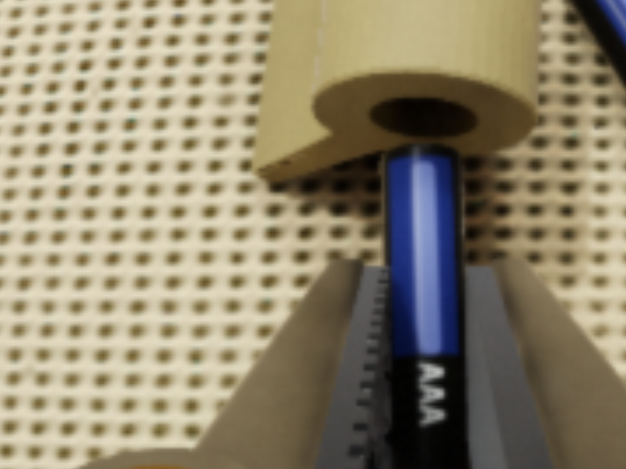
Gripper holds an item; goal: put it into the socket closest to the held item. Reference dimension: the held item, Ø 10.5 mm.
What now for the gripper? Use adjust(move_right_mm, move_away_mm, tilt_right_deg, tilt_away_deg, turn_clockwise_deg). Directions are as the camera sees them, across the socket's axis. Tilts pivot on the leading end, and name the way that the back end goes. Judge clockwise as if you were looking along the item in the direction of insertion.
adjust(0.0, -2.4, -6, 1, 0)
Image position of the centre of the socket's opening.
[423, 118]
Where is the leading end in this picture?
[421, 154]
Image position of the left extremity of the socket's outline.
[368, 114]
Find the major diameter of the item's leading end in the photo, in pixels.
81
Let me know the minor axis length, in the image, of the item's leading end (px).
28
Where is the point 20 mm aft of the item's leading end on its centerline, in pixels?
[425, 304]
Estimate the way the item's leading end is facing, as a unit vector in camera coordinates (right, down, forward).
[-0.04, -0.99, 0.13]
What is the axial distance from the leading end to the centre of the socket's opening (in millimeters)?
4.1
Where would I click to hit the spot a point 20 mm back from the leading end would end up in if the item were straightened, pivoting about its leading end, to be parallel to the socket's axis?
[409, 304]
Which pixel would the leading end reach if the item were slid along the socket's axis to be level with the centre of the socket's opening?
[423, 125]
